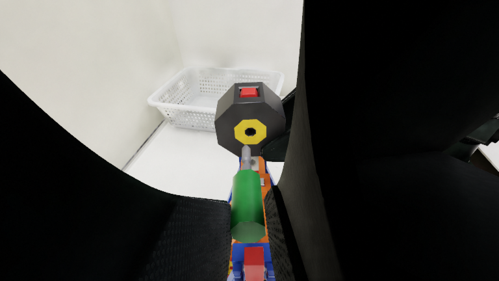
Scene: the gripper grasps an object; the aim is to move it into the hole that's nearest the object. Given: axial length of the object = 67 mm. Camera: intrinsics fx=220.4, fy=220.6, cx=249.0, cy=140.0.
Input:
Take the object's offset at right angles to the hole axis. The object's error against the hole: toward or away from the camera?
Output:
Away
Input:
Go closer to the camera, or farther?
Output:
Closer.
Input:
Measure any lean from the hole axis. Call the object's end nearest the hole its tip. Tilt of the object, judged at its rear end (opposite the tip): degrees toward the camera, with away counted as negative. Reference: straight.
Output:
9°
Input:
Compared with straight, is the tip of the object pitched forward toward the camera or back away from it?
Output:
The tip is pitched back away from the camera.
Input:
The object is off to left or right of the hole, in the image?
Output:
Left
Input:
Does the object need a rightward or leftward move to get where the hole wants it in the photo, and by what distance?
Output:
Rightward, 3.4 mm
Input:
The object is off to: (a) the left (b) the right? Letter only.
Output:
a
